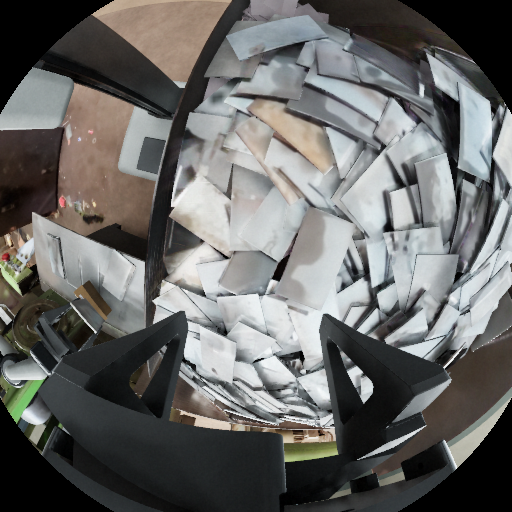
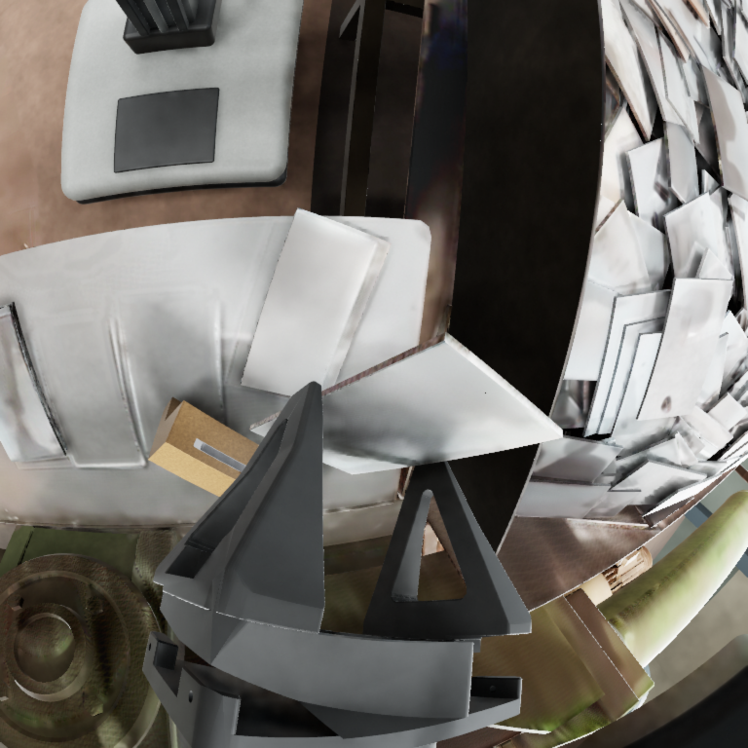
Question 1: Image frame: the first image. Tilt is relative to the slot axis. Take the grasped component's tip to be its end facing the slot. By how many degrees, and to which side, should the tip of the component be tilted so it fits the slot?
14° to the left
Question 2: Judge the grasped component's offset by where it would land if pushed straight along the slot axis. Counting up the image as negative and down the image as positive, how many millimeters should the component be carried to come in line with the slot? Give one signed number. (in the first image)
-1.8 mm
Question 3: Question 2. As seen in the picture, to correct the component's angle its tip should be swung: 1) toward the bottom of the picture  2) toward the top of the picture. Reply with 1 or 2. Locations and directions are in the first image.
1
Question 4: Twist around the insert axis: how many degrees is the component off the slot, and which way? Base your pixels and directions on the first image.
3°, counterclockwise
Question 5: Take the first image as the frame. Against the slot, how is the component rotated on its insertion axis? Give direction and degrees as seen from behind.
Anticlockwise 3°
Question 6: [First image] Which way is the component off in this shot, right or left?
It's off to the right.
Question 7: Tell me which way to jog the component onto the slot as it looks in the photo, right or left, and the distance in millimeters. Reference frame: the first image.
Left, 9.9 millimeters
